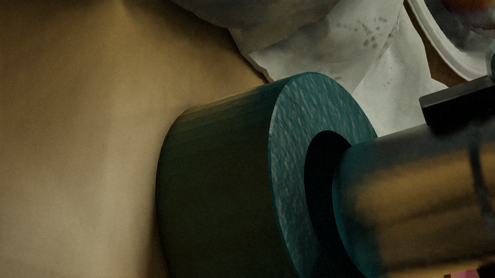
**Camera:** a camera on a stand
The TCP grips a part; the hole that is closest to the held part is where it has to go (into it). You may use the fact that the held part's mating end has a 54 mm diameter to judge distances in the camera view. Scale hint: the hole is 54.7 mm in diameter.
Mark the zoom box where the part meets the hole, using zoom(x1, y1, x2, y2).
zoom(225, 8, 495, 278)
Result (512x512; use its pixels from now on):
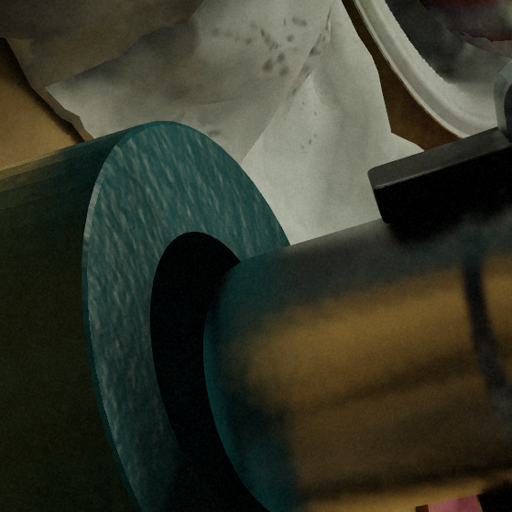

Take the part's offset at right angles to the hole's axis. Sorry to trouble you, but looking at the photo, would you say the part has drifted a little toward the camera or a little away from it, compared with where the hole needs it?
away

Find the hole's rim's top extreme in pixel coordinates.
[190, 231]

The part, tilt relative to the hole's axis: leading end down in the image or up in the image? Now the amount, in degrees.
1° down

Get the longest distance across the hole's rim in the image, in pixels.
285

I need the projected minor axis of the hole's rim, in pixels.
128

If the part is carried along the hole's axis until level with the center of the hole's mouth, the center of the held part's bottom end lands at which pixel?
[251, 398]

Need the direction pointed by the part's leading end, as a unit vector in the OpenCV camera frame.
[-0.83, 0.25, 0.49]

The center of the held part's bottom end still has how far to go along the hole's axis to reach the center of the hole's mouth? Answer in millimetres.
2.3 mm

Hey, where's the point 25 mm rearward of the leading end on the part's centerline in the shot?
[377, 367]

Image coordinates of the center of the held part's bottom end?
[261, 396]

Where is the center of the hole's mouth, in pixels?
[224, 369]
